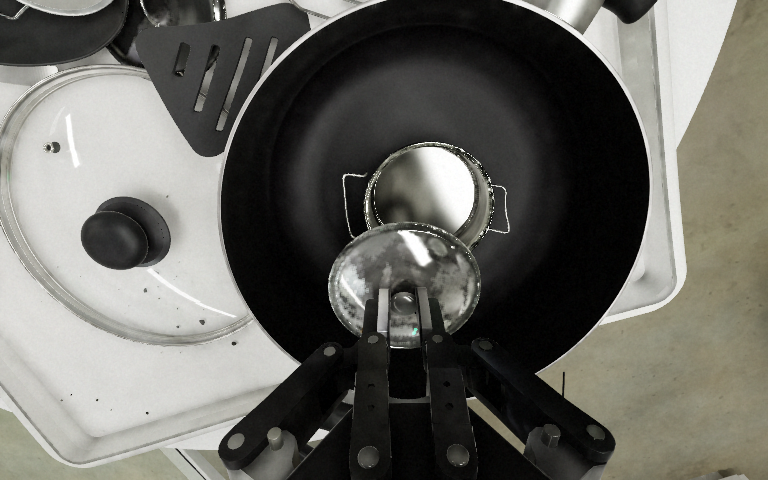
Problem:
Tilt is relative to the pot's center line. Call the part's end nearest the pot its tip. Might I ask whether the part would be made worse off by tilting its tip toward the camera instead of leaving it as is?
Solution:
Yes
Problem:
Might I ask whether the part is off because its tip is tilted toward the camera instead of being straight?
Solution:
Yes
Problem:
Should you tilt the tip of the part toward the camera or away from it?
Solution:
away
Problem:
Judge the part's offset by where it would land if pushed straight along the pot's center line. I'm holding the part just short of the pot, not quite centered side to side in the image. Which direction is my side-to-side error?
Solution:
Leftward.
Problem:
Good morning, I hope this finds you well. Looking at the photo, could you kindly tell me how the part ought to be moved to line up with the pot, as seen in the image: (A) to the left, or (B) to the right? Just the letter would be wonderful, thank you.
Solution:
B
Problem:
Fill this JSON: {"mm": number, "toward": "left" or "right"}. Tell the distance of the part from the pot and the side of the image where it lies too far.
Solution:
{"mm": 21, "toward": "left"}
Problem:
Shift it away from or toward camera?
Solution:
Toward
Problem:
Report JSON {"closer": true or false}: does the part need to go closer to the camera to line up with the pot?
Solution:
{"closer": true}
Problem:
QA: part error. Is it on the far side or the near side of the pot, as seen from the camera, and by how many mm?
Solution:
Far side, 26 mm
